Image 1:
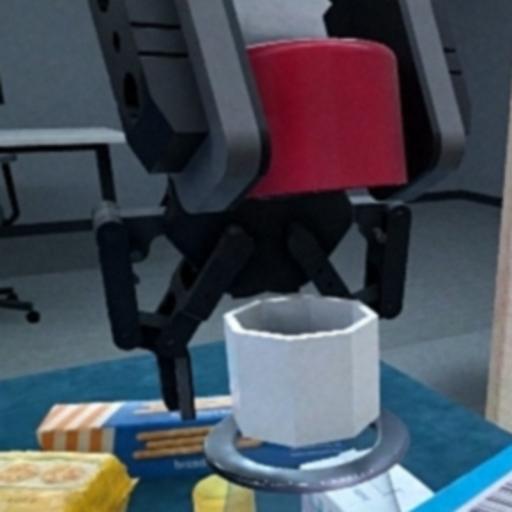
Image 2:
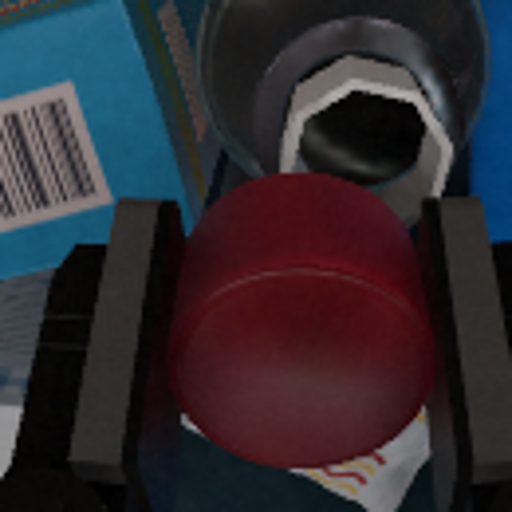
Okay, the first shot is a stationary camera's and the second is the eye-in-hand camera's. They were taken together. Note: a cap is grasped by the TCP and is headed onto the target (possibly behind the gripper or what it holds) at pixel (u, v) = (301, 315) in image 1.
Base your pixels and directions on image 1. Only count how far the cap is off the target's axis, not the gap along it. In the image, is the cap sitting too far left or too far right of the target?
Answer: Right
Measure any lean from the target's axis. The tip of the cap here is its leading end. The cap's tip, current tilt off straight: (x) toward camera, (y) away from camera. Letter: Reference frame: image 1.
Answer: x
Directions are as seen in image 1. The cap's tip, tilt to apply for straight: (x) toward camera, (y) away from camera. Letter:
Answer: y
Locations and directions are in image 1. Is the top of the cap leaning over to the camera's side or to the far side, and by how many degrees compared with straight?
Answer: To the far side, 8.4 degrees.
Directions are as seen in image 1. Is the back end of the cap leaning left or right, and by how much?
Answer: Left, 4.2°
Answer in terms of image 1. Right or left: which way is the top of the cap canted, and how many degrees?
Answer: Left, 4.2 degrees
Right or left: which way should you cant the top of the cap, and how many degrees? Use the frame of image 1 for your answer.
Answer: Right, 4.2 degrees
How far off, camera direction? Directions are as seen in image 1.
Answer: 13.0 mm too far from the camera.
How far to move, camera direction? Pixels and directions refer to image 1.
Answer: 13.0 mm toward the camera.
